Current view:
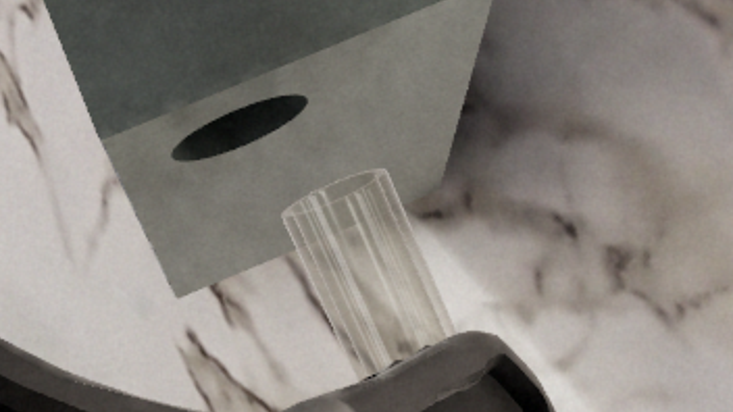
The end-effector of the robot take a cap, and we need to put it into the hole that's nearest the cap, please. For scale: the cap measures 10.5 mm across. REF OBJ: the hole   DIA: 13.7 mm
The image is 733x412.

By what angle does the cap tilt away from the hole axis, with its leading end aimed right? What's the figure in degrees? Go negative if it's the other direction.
0
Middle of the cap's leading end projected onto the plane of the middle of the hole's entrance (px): (295, 104)
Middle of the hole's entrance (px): (239, 128)

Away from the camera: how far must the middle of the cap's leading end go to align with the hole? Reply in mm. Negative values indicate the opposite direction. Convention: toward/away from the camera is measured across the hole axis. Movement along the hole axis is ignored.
0

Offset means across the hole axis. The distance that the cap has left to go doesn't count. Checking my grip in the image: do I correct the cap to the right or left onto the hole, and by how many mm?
Left, 6 mm

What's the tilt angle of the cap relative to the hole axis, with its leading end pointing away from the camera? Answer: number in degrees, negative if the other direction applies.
-1
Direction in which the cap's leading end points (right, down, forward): [-0.39, -0.88, 0.27]
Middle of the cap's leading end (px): (333, 192)
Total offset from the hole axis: 6 mm
